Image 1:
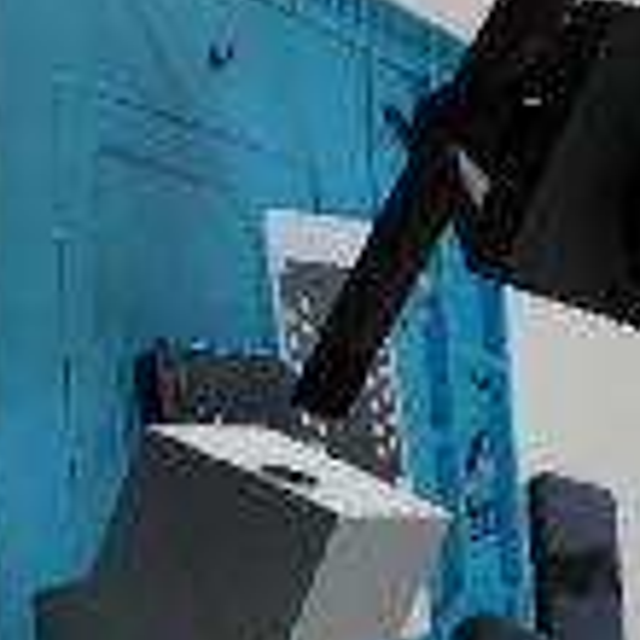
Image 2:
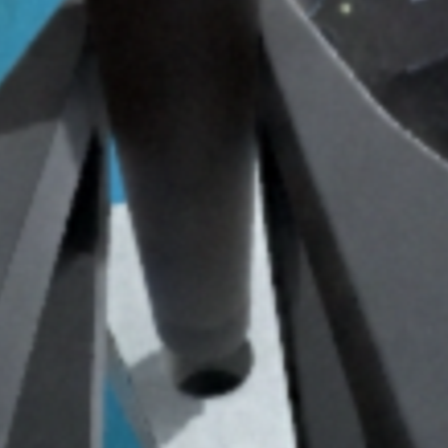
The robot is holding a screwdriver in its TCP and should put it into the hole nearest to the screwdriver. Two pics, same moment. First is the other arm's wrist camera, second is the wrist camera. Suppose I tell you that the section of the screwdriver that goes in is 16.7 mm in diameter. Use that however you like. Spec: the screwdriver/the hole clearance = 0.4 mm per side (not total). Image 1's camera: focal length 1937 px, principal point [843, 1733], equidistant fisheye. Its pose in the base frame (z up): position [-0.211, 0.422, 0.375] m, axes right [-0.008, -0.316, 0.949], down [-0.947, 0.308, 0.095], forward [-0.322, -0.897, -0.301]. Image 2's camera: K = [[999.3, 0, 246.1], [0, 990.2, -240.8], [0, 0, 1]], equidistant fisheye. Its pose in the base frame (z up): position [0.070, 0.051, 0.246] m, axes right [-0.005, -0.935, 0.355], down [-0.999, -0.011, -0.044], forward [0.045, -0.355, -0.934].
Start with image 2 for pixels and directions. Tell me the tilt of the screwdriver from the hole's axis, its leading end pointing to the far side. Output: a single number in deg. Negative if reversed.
4
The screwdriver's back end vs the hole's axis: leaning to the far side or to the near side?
Near side
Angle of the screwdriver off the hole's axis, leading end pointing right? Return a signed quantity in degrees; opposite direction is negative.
0
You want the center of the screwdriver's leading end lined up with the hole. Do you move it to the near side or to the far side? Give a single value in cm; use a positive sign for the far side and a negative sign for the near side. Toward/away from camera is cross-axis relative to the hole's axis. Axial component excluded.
0.0
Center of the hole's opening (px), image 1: [290, 474]
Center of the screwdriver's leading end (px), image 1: [317, 410]
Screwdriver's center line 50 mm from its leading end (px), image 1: [401, 242]
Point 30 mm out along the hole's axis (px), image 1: [332, 372]
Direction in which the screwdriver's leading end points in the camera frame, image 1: [-0.50, 0.59, 0.63]
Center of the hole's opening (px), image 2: [207, 357]
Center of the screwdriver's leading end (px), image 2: [202, 320]
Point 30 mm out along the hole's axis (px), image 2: [199, 293]
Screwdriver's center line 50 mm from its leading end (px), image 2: [190, 197]
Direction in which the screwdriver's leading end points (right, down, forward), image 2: [-0.01, 0.79, 0.61]
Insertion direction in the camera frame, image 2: [0.01, 0.83, 0.55]
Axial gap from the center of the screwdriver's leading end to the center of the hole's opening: 1.9 cm
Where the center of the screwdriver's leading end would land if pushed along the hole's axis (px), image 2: [207, 359]
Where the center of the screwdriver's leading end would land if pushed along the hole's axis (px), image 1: [291, 475]
